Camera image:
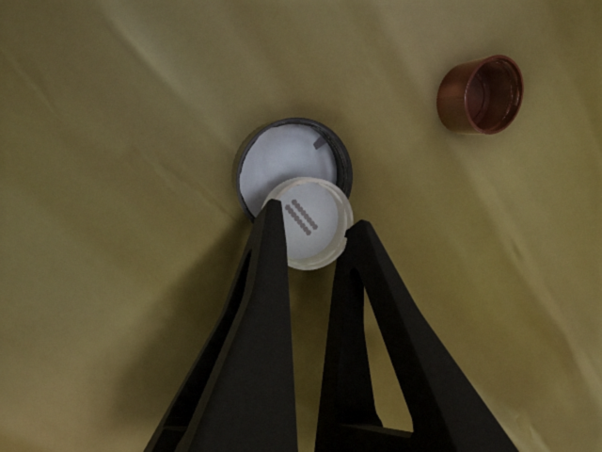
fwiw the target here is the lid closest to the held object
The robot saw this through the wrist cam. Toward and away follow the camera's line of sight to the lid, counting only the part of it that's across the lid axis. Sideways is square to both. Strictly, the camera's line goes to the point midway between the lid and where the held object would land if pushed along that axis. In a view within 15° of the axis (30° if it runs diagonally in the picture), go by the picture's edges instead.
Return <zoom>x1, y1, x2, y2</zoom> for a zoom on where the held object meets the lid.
<zoom>90, 50, 410, 370</zoom>
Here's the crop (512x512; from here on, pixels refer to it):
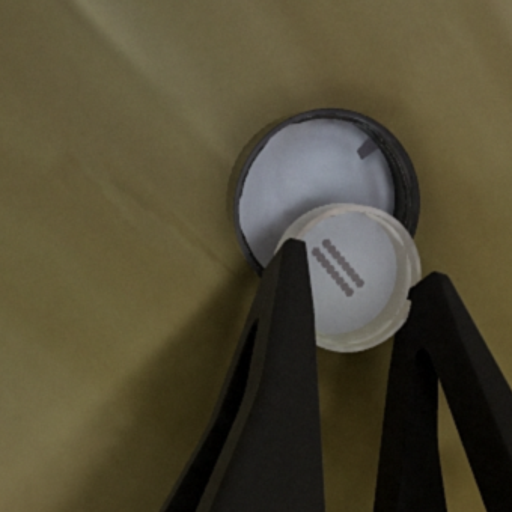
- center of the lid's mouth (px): (332, 210)
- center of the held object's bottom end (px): (337, 271)
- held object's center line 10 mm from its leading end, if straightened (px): (352, 283)
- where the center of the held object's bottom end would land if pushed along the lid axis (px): (332, 268)

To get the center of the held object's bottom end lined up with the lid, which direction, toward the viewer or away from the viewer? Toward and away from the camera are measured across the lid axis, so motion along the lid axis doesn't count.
toward

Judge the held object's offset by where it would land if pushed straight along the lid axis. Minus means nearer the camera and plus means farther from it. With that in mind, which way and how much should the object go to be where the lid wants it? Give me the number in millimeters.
-7.1 mm

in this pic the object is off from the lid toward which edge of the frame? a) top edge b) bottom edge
b

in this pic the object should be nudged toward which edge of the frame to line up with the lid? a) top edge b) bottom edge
a

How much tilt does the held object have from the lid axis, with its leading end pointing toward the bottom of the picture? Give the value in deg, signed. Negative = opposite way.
+4

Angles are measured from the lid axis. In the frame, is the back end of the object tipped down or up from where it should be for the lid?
up
